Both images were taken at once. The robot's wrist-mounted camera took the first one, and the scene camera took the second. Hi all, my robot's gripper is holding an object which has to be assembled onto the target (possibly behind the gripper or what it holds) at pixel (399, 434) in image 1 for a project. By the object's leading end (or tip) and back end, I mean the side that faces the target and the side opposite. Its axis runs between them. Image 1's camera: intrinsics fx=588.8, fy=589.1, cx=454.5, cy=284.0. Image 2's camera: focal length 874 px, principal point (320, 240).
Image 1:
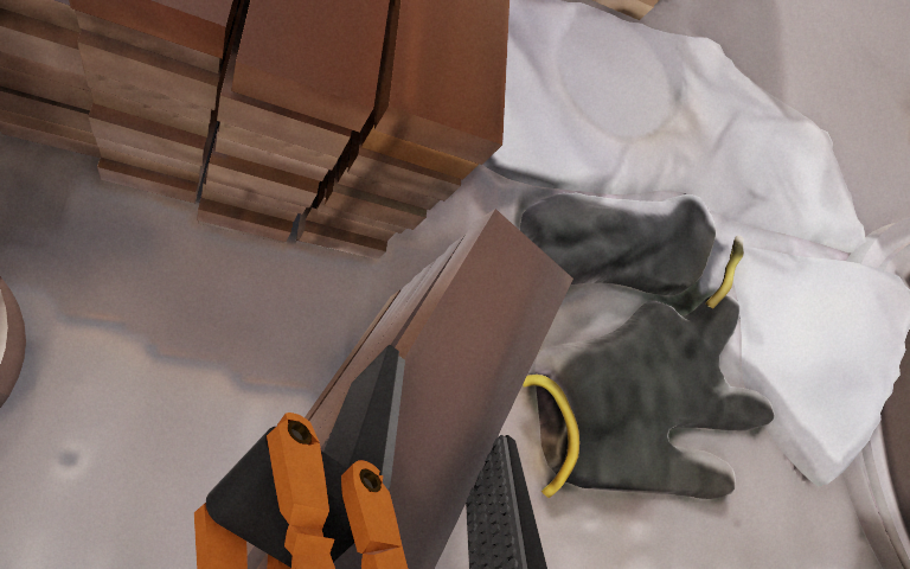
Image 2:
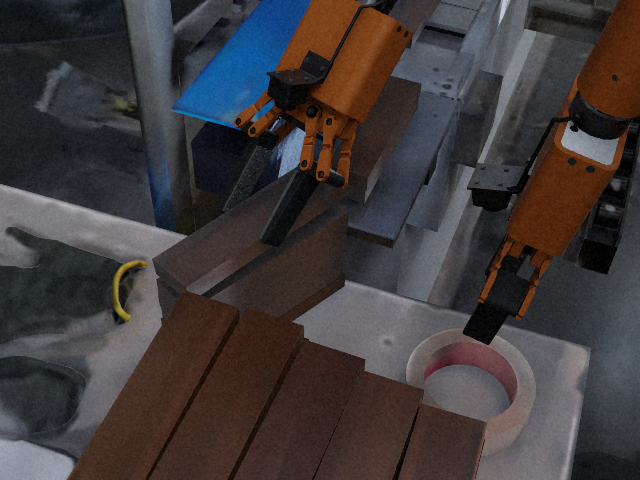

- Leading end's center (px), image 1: (412, 432)
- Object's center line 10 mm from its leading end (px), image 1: (424, 432)
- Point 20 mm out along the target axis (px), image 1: (418, 433)
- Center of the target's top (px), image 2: (256, 244)
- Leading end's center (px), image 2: (256, 232)
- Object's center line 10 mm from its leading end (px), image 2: (254, 223)
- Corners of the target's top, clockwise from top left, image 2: (155, 279), (315, 185), (349, 211), (188, 311)
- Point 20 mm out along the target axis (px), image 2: (255, 227)
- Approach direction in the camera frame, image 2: [-0.03, 0.70, 0.72]
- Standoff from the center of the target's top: 14.4 mm
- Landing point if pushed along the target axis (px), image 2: (256, 244)
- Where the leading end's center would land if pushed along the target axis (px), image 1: (399, 433)
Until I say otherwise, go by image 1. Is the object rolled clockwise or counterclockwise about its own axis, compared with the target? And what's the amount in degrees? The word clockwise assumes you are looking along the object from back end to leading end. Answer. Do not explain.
1° counterclockwise
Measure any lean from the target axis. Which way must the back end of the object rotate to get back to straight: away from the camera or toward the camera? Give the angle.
Toward the camera, 5°
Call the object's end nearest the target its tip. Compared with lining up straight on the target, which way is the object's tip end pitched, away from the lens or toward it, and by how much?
Toward the lens, 5°
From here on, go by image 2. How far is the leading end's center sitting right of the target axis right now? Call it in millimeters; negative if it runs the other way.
0.0
